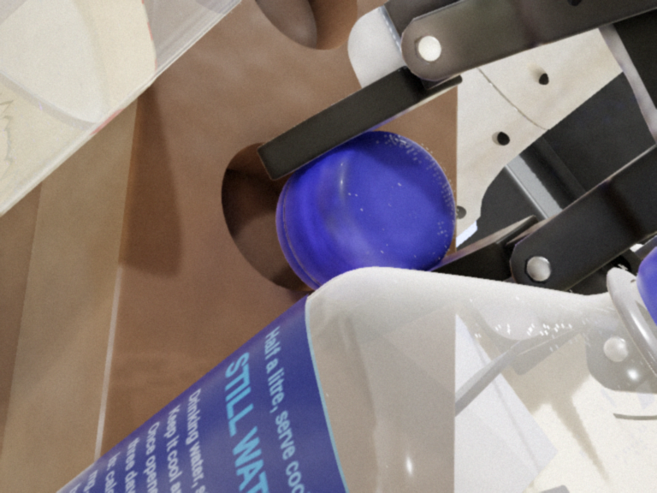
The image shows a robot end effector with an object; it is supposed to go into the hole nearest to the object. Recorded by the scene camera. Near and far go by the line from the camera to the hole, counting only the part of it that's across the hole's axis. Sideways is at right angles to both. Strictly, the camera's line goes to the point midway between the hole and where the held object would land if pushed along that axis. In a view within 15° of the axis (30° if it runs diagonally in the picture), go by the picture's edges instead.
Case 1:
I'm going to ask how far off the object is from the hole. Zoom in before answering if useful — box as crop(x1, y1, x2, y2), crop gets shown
crop(100, 80, 500, 480)
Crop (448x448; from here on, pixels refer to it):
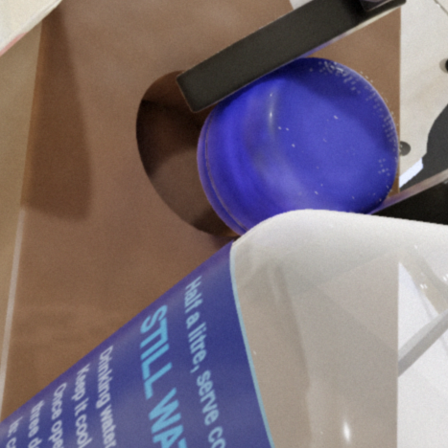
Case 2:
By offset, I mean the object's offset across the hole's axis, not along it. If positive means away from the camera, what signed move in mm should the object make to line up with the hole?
-1.5 mm
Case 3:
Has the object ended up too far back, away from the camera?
Yes
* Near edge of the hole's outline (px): (150, 184)
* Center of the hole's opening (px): (208, 153)
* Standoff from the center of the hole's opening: 8.5 mm
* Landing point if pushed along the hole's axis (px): (234, 186)
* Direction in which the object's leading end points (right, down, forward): [-0.53, 0.26, 0.81]
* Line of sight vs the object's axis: 36.4 deg
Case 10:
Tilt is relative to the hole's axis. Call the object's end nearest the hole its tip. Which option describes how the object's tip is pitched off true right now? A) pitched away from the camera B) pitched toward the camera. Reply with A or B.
A
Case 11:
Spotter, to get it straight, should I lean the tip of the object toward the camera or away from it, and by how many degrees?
Toward the camera, 10.2°
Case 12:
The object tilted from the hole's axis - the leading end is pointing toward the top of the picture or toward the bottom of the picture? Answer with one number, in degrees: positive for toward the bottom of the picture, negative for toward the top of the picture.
-0.9
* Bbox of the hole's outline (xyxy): [136, 70, 276, 236]
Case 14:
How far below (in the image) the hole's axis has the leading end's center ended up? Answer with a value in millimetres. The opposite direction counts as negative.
7.5
